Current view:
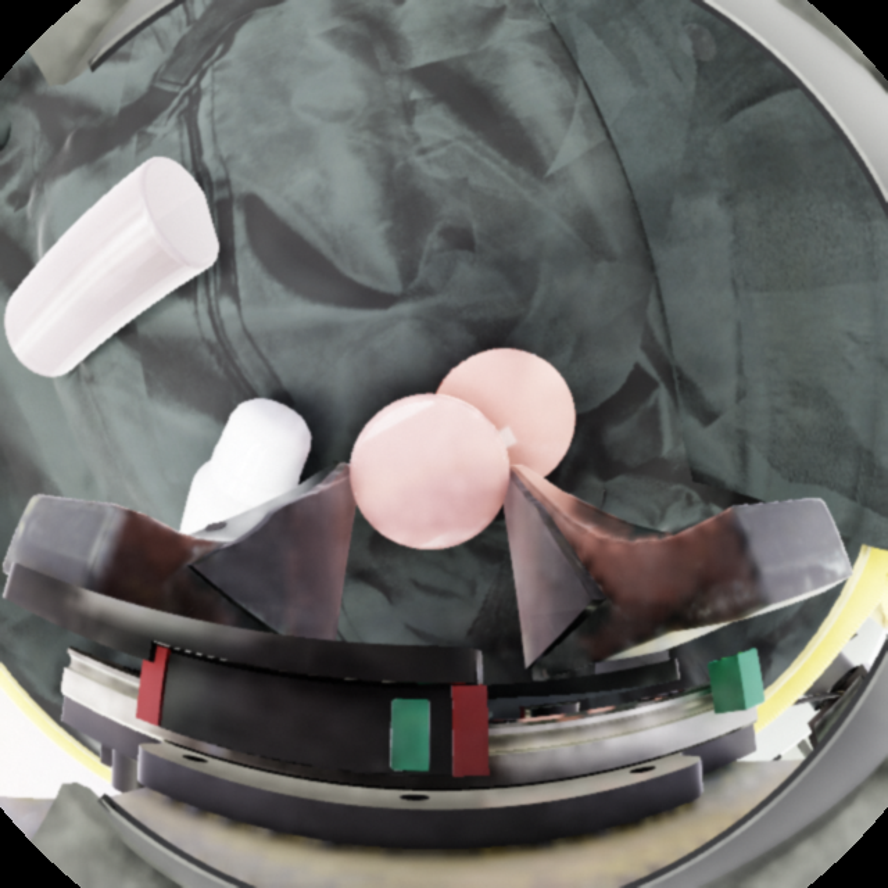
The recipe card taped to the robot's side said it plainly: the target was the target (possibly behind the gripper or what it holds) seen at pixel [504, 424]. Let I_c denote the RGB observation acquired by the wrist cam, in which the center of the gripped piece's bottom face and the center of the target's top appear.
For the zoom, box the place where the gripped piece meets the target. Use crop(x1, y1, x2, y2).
crop(250, 280, 660, 690)
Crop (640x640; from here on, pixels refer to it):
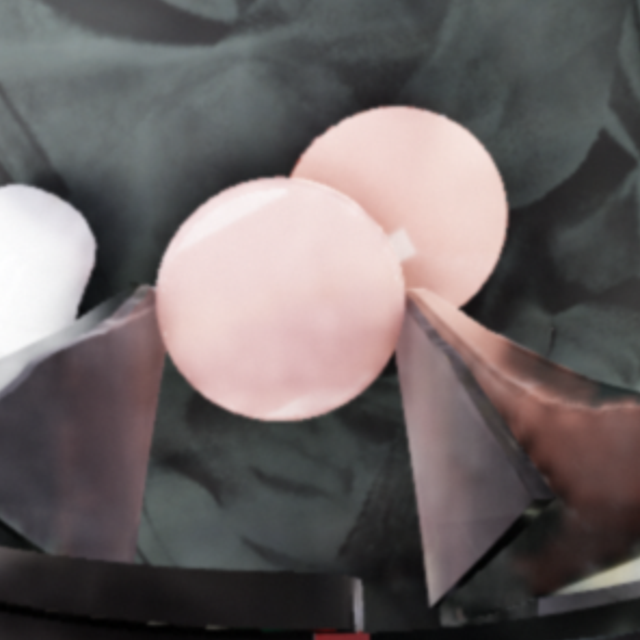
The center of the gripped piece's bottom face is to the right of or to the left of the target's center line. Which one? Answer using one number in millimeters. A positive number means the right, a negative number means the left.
-31.5
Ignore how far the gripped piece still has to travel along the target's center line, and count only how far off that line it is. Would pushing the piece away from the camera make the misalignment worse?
Yes
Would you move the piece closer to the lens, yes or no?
Yes
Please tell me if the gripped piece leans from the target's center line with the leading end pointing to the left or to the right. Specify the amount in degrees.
Left, 2.2°
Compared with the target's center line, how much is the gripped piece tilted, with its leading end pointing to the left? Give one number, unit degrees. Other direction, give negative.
2.2
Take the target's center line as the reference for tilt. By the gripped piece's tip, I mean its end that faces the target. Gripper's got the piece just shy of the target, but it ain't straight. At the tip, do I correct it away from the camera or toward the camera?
Toward
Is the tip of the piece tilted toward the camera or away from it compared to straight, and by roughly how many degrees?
Away from the camera, 6.1°
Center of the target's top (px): (397, 224)
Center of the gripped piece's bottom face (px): (280, 298)
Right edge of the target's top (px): (506, 194)
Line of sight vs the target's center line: 18.5°
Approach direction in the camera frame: [-0.03, -0.31, 0.95]
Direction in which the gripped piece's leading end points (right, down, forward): [-0.04, -0.20, 0.98]
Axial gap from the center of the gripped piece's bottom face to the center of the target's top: 7.9 mm
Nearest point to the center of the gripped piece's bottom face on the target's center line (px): (403, 233)
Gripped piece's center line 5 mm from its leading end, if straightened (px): (280, 307)
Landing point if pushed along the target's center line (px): (280, 286)
